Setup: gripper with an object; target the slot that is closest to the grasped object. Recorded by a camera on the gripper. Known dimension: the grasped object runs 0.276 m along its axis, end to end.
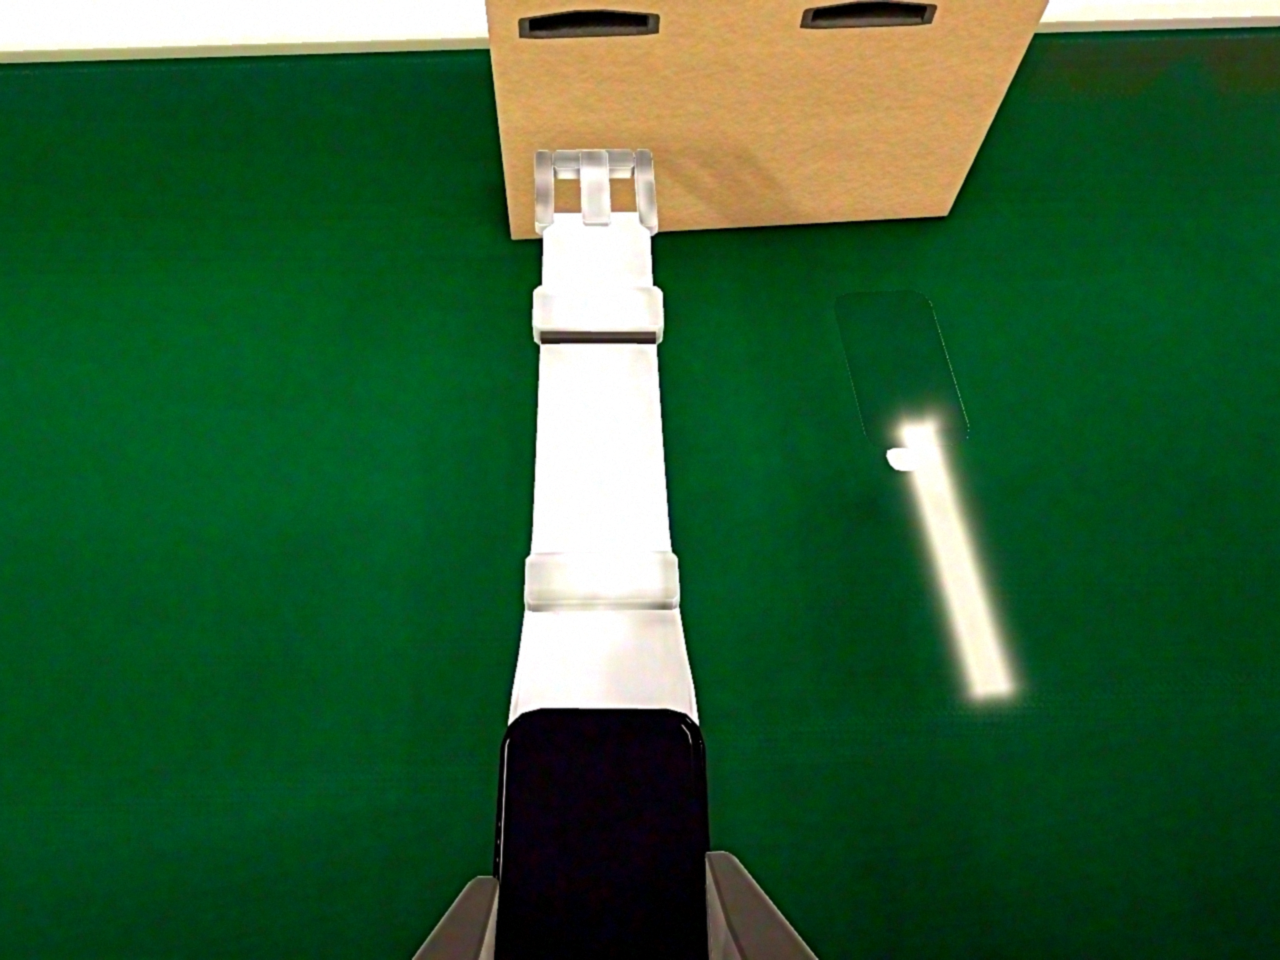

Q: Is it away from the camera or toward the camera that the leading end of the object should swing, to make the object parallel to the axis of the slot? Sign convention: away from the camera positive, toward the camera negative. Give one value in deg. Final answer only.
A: -1
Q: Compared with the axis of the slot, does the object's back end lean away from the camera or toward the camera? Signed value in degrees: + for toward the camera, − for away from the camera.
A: 1
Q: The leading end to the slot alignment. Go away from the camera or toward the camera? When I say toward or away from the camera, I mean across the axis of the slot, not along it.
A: toward
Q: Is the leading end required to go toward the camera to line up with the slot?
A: yes
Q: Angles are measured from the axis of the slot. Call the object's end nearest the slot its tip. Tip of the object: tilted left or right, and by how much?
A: Right by 5°
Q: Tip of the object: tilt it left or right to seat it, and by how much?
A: Left by 5°
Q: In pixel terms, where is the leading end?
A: [594, 150]
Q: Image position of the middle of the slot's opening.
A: [589, 23]
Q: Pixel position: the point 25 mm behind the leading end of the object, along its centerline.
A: [593, 261]
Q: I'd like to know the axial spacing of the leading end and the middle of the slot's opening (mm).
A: 27.6
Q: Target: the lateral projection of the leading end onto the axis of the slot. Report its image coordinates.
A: [603, 130]
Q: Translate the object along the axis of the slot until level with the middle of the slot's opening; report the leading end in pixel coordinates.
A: [581, 45]
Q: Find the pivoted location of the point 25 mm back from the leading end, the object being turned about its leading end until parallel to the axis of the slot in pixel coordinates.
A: [608, 261]
